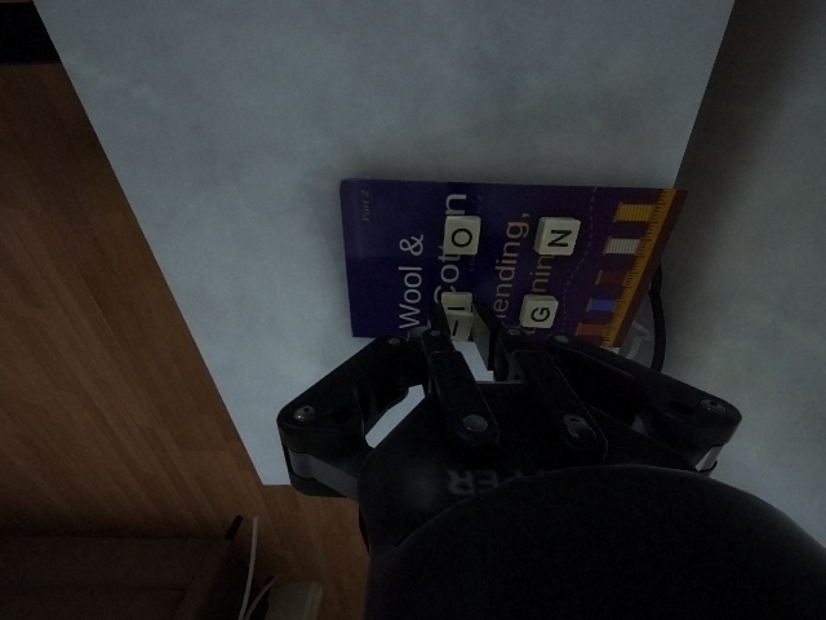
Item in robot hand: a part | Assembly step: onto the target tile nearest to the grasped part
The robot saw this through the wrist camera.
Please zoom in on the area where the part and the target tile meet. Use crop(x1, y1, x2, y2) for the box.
crop(380, 250, 510, 380)
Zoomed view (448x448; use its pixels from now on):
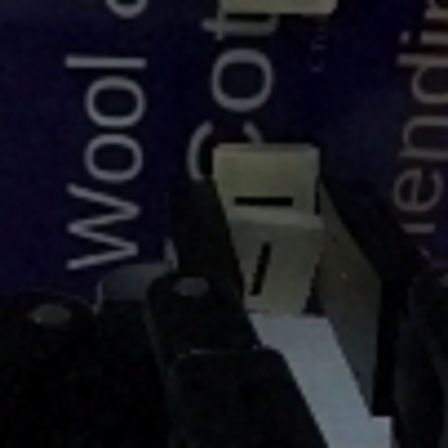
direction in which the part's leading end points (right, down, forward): [-0.02, -0.55, 0.83]

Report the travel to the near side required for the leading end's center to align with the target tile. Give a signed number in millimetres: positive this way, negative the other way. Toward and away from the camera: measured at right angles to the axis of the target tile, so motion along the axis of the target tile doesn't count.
1.2
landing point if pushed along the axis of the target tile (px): (248, 209)

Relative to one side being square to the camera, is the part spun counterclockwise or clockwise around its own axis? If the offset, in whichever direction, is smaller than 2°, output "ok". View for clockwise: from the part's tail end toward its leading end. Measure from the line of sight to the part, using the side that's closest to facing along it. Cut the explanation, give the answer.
clockwise

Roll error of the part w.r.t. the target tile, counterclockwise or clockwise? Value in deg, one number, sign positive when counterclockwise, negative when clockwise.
-7.2
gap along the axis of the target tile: 16.5 mm

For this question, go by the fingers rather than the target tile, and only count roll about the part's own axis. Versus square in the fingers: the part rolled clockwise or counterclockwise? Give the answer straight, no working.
clockwise
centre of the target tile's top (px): (264, 200)

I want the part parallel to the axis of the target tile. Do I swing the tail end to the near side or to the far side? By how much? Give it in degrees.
near side, 6.3°
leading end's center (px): (257, 254)

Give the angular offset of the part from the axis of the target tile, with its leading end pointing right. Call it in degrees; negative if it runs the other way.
-0.9

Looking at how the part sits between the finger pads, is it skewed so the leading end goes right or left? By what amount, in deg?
Can't tell exactly from this view: somewhere between 8.0° left and 34.0° right. A closer look or another angle would help.
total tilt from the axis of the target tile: 6.4°
